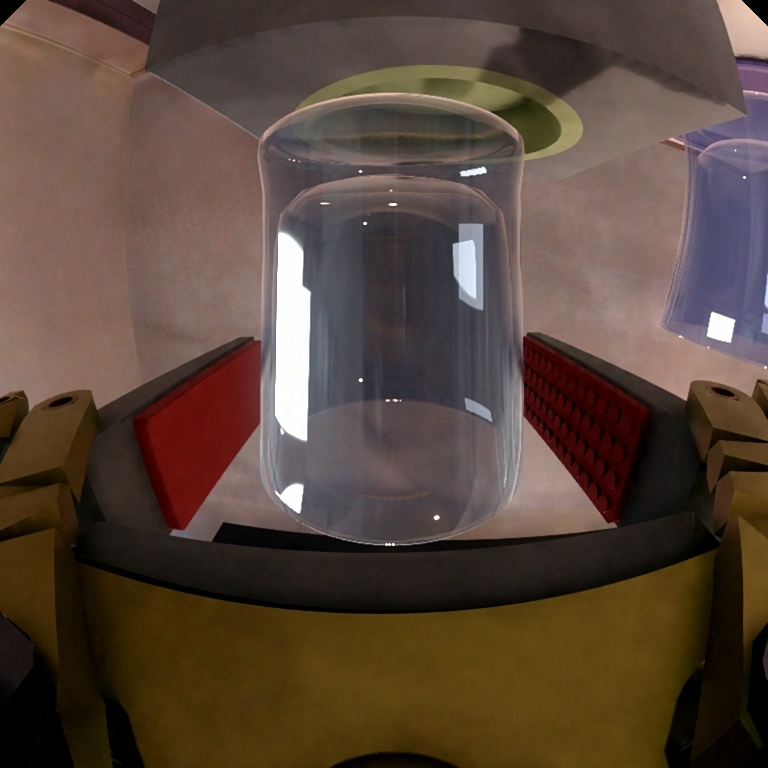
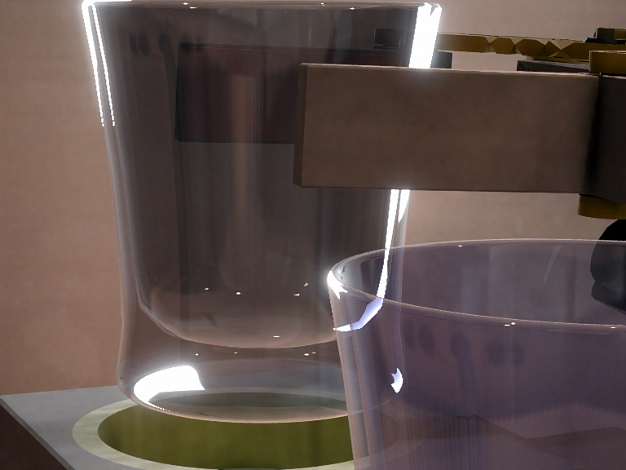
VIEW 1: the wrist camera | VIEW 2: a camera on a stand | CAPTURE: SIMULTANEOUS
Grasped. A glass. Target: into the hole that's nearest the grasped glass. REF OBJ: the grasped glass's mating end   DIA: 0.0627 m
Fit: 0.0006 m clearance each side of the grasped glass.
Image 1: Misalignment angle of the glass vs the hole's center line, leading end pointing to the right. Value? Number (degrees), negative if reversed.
0
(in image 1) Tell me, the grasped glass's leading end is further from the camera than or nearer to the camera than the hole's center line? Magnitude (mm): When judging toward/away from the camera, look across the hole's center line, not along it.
nearer, 7.2 mm
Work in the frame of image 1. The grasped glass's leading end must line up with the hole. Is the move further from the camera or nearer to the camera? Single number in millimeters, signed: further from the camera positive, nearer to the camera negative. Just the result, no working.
+7.2
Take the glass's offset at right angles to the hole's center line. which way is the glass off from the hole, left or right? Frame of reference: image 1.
left
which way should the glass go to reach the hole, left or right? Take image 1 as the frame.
right
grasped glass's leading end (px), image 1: [391, 140]
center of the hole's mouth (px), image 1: [437, 131]
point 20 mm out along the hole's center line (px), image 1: [437, 201]
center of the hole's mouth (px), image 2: [250, 427]
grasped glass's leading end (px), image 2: [260, 388]
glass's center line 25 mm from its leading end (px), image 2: [261, 276]
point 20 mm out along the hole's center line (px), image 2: [250, 334]
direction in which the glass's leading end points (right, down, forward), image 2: [-0.01, 0.99, 0.15]
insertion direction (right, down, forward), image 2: [-0.01, 0.99, 0.14]
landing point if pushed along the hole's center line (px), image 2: [260, 412]
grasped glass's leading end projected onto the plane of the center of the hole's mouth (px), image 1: [391, 121]
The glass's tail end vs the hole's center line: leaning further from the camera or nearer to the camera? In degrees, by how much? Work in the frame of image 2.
0°
